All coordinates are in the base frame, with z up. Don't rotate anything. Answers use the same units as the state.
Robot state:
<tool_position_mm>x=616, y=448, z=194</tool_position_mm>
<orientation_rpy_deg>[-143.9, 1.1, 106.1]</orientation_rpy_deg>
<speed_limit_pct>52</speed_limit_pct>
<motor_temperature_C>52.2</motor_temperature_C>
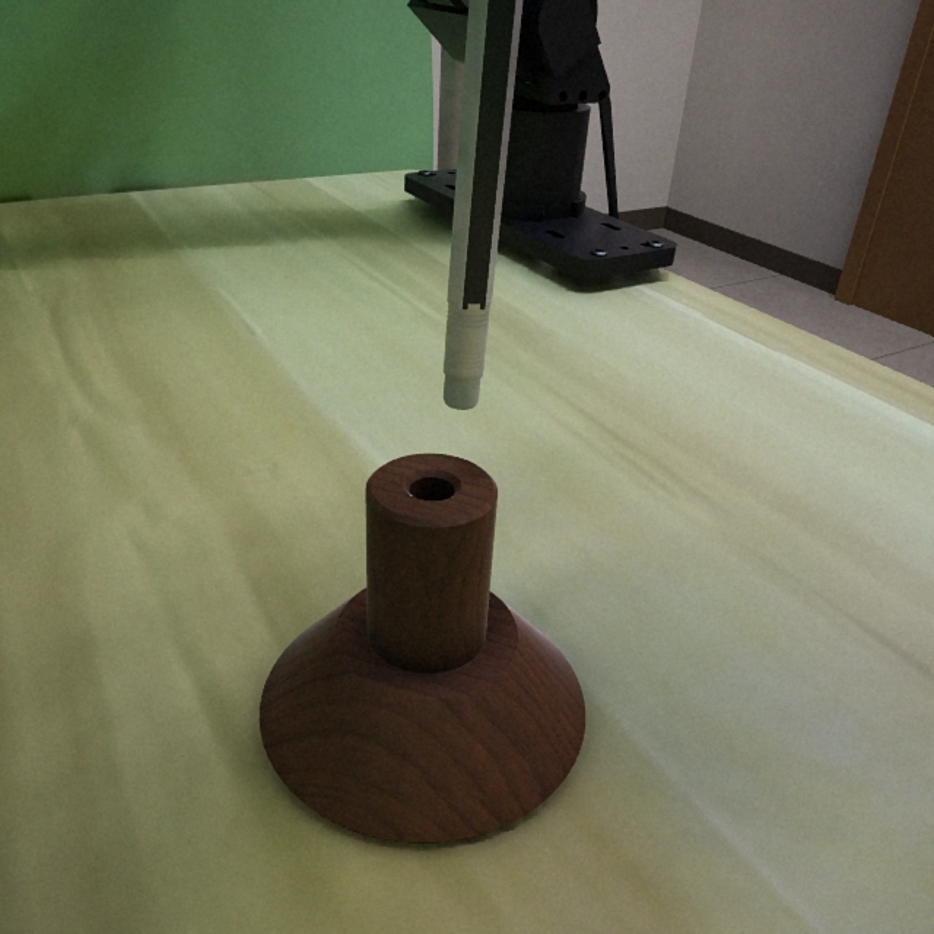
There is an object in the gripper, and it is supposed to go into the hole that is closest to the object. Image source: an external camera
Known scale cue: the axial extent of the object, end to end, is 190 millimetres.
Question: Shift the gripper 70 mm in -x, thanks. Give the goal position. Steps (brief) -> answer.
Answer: Now at x=616, y=448, z=194
Move by x=-70, y=0, z=0
x: 616 - 70 = 546
y: 448 + 0 = 448
z: 194 + 0 = 194
Answer: x=546, y=448, z=194

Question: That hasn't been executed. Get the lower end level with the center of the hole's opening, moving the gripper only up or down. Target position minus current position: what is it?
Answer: x=0, y=0, z=-17
